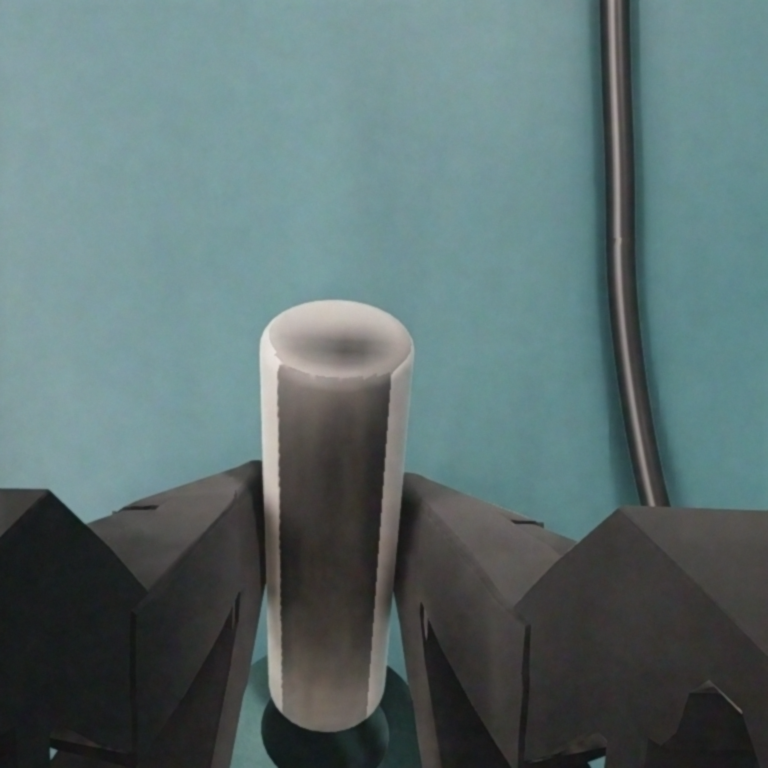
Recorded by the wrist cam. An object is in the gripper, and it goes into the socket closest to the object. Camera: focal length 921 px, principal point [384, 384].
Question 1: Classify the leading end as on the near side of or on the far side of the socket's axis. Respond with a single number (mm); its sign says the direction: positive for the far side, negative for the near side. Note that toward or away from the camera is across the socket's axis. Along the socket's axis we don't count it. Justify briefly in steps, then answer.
Leading end at [326, 687], socket at [325, 728]
Gap along the axis ≈ 2.9 mm
Pushed straight in, it lands at [324, 700]
Its miss has a component of 27.5 px to the far side
Scale that way ≈ 6.23 px/mm
Offset = 27.5 / 6.23 = 4.4 mm
=> 4.4
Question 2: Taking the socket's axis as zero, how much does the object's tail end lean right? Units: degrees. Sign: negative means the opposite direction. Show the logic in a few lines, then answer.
Leading end at [326, 687]
50 mm back along its center line: [339, 400]
If it were straight, that would be at [385, 407]
The difference has a component of 46.7 px left
At about 9.16 px/mm, that's 46.7 / 9.16 = 5.1 mm
Its tail end leans asin(5.1 / 50) = 6° that way, so its leading end points right
=> -6
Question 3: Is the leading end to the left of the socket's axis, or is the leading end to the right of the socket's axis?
Left
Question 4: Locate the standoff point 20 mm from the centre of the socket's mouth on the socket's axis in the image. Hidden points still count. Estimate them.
[345, 635]
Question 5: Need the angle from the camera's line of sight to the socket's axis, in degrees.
34°
